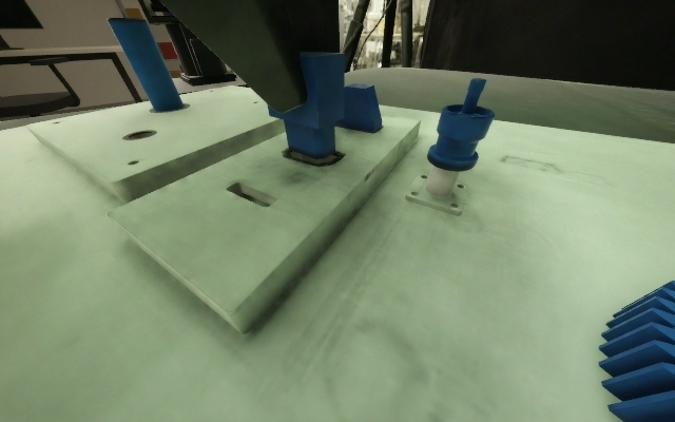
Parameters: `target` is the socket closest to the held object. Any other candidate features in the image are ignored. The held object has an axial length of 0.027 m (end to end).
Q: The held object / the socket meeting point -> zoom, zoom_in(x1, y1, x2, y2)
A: zoom_in(200, 30, 400, 230)
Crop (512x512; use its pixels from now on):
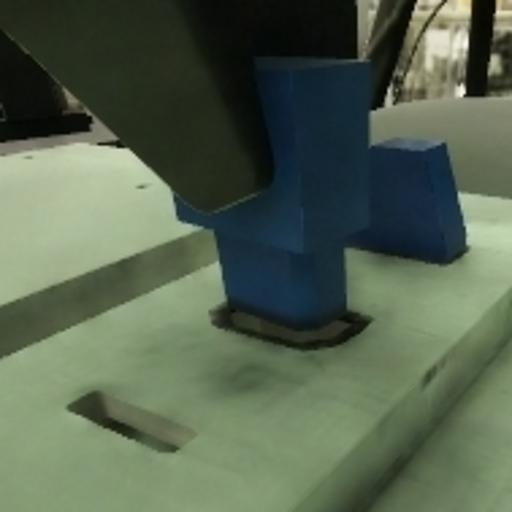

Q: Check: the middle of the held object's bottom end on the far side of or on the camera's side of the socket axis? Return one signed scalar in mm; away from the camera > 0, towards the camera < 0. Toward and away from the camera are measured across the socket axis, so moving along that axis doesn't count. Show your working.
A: Lower end at [280, 308], socket at [284, 319]
Gap along the axis ≈ 3.8 mm
Pushed straight in, it lands at [283, 334]
Its miss has a component of 14.4 px towards the camera
Scale that way ≈ 3.12 px/mm
Offset = 14.4 / 3.12 = 4.6 mm
=> -4.6

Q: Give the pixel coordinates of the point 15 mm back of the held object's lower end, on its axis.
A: [267, 186]

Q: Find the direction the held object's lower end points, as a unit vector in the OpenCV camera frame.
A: [0.02, 0.76, 0.65]

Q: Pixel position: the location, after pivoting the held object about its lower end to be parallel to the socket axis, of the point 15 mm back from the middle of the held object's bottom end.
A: [268, 186]
